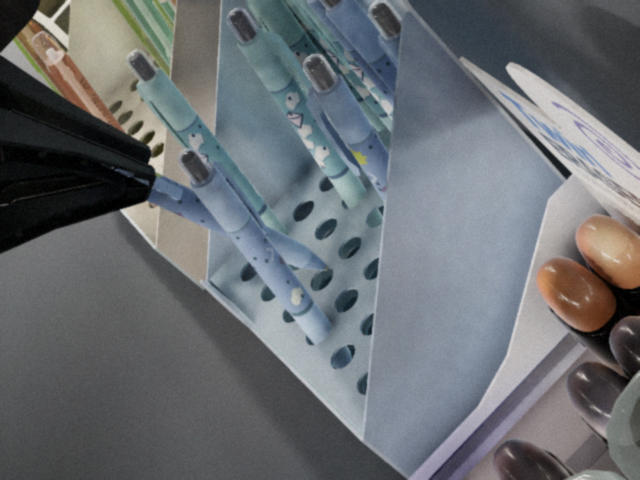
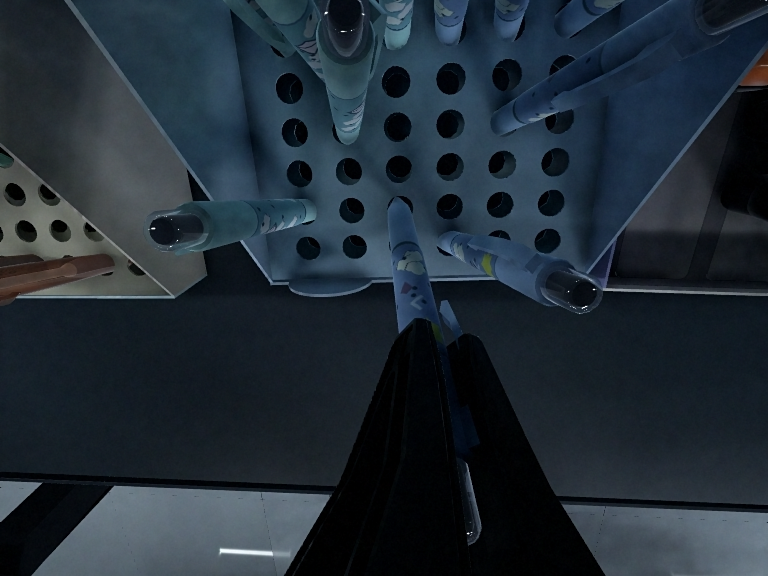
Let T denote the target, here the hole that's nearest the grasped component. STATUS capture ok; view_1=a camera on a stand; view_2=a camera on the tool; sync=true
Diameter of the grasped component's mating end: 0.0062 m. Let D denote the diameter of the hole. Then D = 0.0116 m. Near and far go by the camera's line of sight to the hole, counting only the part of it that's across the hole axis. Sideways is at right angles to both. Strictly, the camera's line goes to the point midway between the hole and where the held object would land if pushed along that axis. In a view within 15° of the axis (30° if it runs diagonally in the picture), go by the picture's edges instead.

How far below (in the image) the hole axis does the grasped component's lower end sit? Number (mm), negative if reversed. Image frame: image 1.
-4.6

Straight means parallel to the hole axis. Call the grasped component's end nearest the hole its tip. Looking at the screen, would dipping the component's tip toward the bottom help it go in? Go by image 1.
Yes

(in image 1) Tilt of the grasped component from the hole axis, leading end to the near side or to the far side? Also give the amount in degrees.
far side, 6.8 degrees

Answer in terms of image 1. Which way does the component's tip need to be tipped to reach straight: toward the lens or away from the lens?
Toward the lens, by 6.8°.
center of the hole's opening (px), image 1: x=321, y=279
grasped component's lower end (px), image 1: x=326, y=268
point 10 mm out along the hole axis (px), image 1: x=306, y=265
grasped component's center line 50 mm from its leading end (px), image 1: x=236, y=225
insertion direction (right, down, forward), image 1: [0.62, 0.57, 0.55]
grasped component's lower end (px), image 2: x=396, y=199
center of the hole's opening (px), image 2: x=400, y=208
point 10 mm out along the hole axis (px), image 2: x=399, y=213
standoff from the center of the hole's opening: 0.8 mm
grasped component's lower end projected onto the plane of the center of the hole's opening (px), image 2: x=396, y=198
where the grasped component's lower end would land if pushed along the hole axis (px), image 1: x=328, y=269

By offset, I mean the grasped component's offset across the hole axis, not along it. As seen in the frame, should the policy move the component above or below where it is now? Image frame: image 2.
Below

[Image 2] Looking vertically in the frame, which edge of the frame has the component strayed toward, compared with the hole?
The top edge
